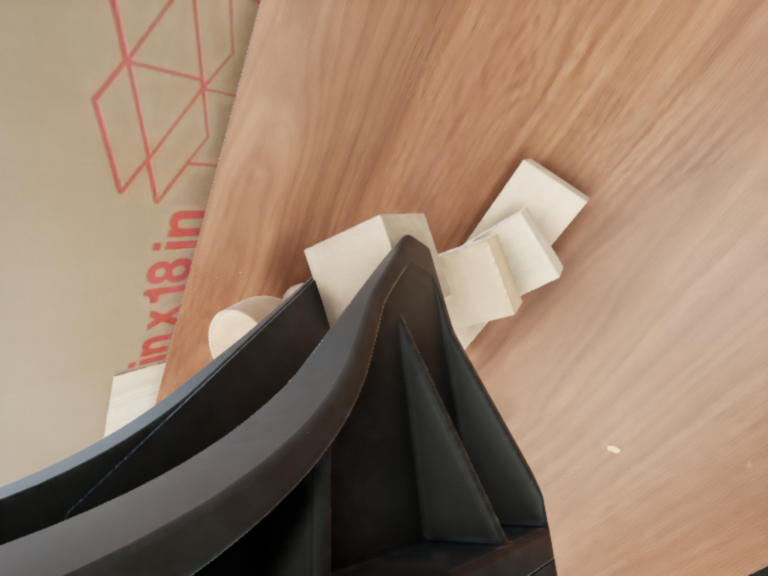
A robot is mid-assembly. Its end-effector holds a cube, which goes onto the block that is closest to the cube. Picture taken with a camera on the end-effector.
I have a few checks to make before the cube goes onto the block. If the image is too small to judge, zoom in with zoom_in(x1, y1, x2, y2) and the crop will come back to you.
zoom_in(300, 130, 630, 460)
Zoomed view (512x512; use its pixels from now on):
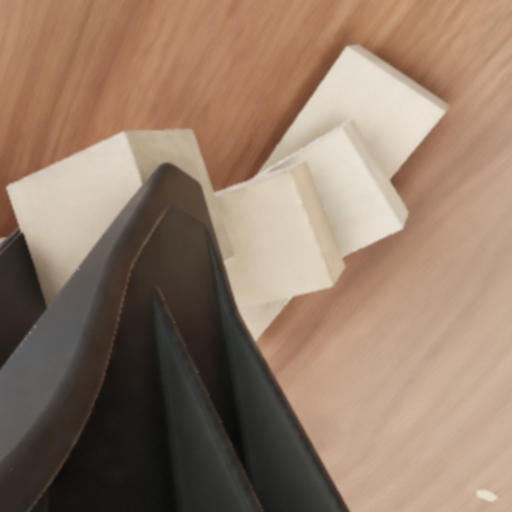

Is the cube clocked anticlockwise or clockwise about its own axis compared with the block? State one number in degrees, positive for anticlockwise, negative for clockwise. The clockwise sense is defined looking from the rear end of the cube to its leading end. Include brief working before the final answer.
Across its leading end, its midline runs from [135, 153] to [177, 274]
Matched to the block, that would run from [136, 153] to [177, 274]
So it's rolled about 0°
Answer: 0

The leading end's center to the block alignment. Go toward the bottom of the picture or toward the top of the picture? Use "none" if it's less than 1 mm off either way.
down

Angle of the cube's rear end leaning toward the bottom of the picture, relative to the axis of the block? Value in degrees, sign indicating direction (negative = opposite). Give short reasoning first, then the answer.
Leading end at [156, 213]
20 mm back along its center line: [109, 227]
If it were straight, that would be at [112, 238]
The difference has a component of 10.5 px toward the top of the picture
At about 4.81 px/mm, that's 10.5 / 4.81 = 2.2 mm
Its rear end leans asin(2.2 / 20) = 6° that way, so its leading end points toward the bottom of the picture
Answer: -6

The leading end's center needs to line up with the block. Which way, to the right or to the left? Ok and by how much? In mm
right, 17.3 mm

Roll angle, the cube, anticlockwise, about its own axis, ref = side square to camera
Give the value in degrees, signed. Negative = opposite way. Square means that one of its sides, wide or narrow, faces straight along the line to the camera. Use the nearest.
+4
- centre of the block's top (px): [256, 246]
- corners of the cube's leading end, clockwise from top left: [84, 175], [193, 128], [237, 256], [123, 290]
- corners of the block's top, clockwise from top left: [183, 207], [290, 170], [334, 287], [226, 313]
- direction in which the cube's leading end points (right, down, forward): [0.50, -0.17, 0.85]
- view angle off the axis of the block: 25°
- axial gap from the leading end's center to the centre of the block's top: 19.8 mm
